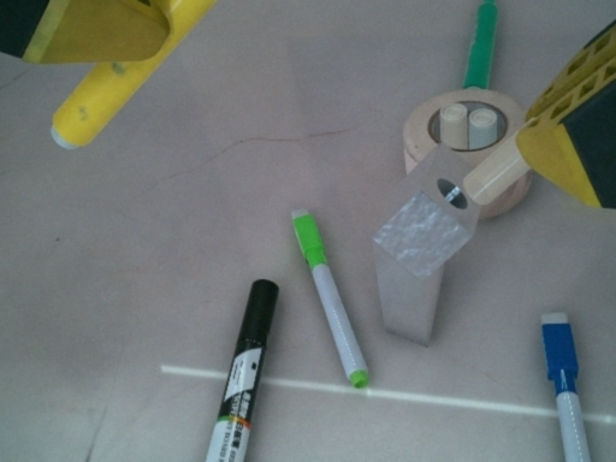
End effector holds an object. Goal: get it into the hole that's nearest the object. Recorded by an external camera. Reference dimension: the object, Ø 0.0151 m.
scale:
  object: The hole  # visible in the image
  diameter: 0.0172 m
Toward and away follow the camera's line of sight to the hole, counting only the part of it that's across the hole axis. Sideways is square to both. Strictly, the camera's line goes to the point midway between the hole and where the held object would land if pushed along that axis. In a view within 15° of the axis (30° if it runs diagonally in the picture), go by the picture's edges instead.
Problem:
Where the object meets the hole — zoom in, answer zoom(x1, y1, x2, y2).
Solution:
zoom(410, 130, 540, 260)
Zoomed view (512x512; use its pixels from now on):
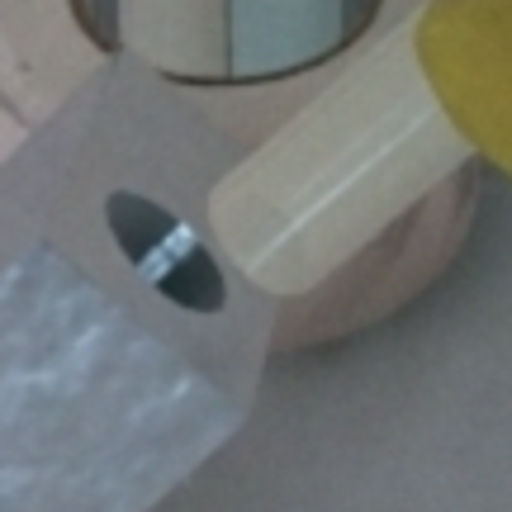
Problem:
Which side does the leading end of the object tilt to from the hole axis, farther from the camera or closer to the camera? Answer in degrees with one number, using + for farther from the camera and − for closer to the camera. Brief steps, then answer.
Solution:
If it were straight, the object would be seen about 68° from end-on
It's seen about 57° from end-on
Its rear end leans 68 - 57 = 11° closer to the camera, so its leading end points farther from the camera
=> 11
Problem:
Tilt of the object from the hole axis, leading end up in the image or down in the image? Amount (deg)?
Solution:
2 degrees up
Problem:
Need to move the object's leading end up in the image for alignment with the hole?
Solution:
Yes
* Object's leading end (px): (262, 238)
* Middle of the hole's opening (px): (166, 252)
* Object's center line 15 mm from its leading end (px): (355, 159)
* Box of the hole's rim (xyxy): [106, 191, 225, 313]
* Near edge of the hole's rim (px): (141, 274)
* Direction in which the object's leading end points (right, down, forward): [-0.49, 0.52, 0.70]
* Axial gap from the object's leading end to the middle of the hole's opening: 7.7 mm
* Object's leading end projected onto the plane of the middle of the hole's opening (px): (214, 283)
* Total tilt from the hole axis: 11 degrees
